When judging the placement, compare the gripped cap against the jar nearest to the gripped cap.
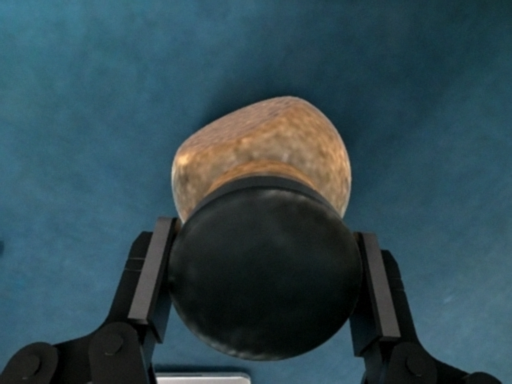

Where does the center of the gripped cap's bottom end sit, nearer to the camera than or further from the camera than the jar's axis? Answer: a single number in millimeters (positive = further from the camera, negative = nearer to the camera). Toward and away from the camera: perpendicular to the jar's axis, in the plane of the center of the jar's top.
+5
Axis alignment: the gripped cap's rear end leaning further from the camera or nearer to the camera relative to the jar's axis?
nearer
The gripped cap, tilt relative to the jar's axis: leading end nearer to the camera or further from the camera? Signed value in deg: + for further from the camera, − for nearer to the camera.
+10
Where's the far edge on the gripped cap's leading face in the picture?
[268, 332]
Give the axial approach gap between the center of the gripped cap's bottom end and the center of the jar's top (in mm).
9 mm
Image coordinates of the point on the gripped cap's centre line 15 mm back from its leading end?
[264, 280]
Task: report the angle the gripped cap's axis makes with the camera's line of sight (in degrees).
27 deg
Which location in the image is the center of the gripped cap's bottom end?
[263, 259]
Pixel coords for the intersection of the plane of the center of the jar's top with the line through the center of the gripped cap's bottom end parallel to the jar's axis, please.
[262, 245]
